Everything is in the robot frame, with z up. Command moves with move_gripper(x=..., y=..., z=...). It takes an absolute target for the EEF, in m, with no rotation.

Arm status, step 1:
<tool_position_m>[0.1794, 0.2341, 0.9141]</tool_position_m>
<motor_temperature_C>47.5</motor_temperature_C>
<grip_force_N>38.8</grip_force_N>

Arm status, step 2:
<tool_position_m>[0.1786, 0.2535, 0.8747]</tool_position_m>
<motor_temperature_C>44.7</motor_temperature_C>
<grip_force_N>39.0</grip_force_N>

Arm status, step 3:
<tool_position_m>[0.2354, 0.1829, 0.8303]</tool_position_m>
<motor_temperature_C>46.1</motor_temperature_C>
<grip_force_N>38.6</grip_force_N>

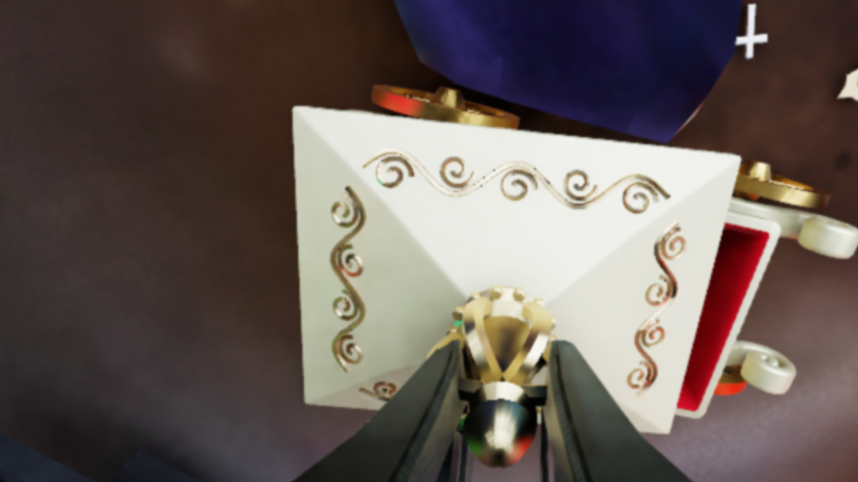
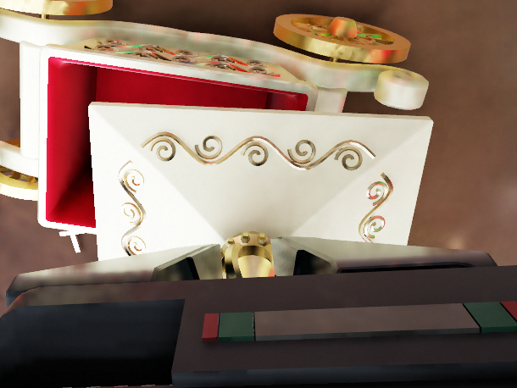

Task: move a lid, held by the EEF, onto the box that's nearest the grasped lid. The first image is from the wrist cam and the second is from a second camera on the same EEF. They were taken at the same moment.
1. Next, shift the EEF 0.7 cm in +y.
move_gripper(x=0.2354, y=0.1899, z=0.8303)

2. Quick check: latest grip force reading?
38.6 N

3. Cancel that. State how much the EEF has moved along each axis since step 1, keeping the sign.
[0.0560, -0.0512, -0.0838]
